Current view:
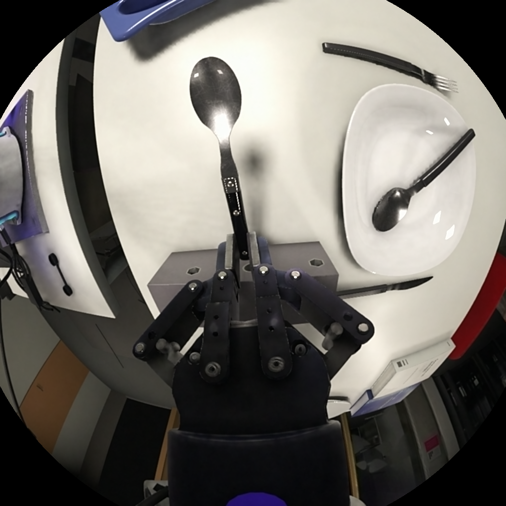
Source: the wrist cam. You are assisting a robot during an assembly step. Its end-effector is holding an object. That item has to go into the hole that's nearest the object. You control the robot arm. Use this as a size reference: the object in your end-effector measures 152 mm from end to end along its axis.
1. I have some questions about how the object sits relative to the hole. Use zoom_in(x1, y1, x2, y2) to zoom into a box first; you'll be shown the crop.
zoom_in(200, 210, 310, 320)
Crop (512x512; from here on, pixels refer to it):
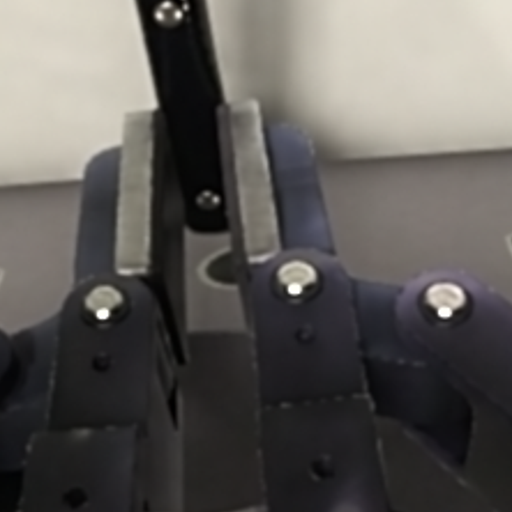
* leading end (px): (217, 229)
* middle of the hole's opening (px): (249, 266)
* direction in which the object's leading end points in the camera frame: [0.11, 0.68, 0.72]
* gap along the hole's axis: 11.6 mm
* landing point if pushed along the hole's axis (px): (224, 280)
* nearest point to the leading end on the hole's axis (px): (243, 215)
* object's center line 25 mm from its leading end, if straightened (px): (201, 105)

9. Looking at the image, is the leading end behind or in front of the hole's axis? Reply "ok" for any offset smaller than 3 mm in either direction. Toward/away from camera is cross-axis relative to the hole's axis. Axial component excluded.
in front

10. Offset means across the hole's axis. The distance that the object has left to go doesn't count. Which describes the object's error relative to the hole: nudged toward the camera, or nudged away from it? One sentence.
It's nudged toward the camera.

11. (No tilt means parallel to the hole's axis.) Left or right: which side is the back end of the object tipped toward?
Left

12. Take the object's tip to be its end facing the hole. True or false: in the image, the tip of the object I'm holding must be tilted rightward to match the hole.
False

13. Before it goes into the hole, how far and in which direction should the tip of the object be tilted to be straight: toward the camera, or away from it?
18.6° toward the camera

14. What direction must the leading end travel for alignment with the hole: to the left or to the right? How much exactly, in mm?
right, 5.1 mm

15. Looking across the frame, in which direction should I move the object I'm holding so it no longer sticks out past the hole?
To the right.
